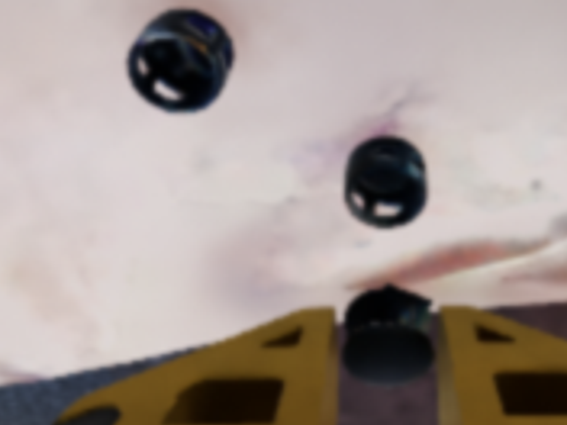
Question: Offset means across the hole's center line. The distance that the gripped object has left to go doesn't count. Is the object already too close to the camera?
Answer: Yes
